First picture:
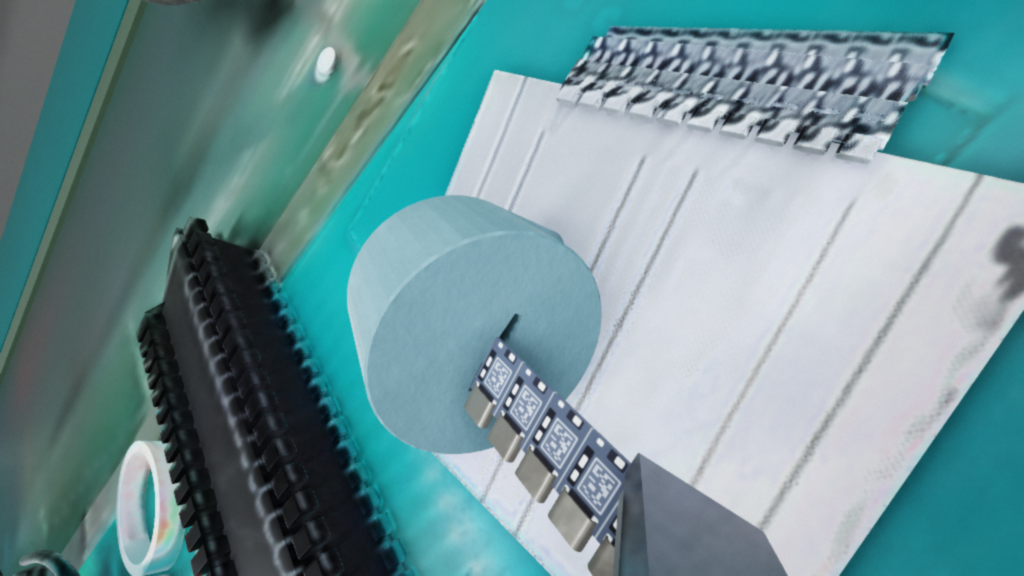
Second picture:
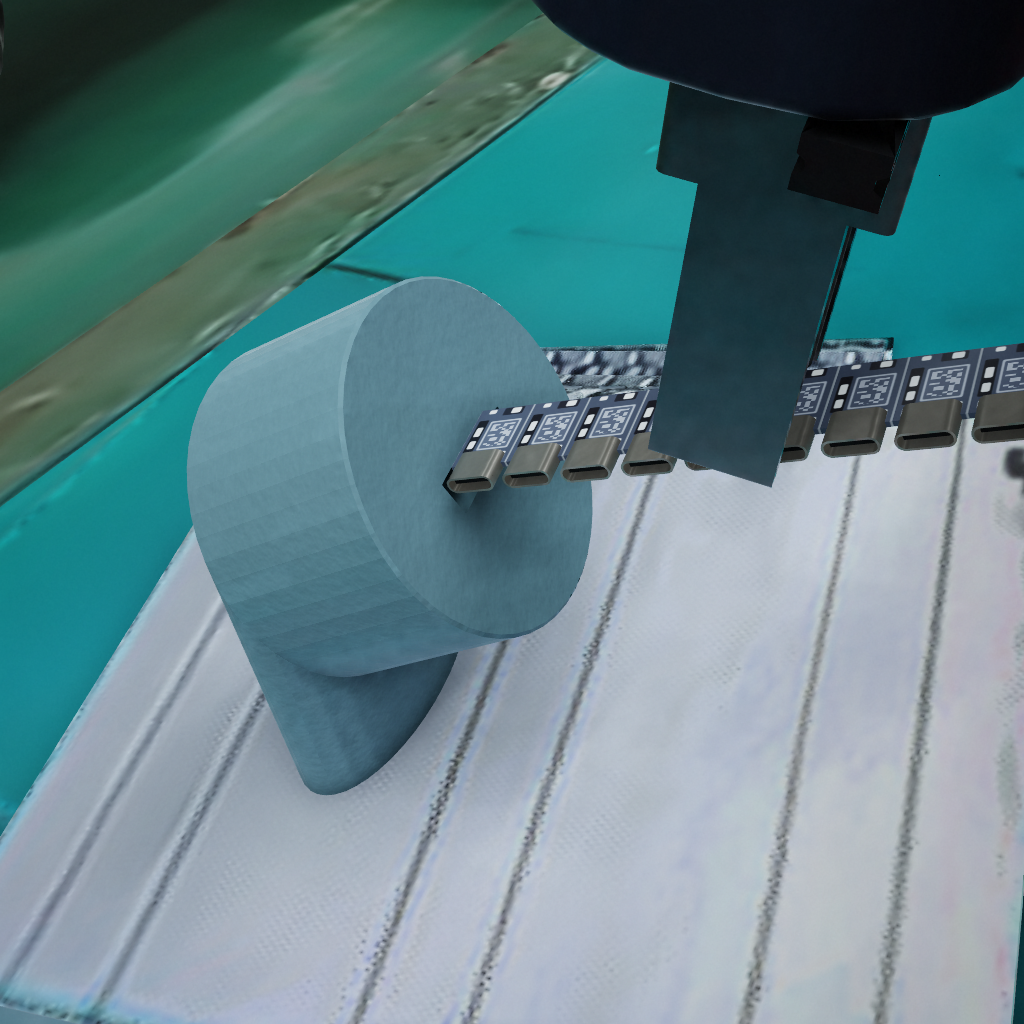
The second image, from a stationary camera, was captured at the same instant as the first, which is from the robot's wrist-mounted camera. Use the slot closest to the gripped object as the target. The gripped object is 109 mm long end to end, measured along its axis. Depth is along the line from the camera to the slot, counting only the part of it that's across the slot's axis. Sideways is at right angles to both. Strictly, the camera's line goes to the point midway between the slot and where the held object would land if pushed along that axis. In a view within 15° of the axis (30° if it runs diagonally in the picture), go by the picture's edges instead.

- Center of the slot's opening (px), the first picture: [498, 354]
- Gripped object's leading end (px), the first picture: [480, 369]
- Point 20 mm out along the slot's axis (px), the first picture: [535, 403]
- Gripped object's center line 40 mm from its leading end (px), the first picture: [597, 497]
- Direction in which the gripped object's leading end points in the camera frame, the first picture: [-0.59, -0.44, 0.68]
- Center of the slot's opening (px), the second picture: [478, 453]
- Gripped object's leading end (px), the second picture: [463, 449]
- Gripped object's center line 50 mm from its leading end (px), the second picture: [733, 416]
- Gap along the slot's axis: 2 mm
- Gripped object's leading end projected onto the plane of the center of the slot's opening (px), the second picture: [455, 452]
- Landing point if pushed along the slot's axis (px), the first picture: [477, 365]
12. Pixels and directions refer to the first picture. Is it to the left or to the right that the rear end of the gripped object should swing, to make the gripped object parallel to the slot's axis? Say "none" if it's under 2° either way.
Left
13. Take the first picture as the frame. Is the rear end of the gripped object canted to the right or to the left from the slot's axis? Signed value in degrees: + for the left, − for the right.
-7.0
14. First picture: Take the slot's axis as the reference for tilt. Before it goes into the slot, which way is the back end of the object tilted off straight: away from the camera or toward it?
The back end is tilted 10.1° away from the camera.
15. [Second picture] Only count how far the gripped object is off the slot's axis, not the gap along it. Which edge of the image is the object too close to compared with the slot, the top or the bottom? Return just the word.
top
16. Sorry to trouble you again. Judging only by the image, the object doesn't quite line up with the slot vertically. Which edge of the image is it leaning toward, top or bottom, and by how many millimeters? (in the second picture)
Top, 2 mm
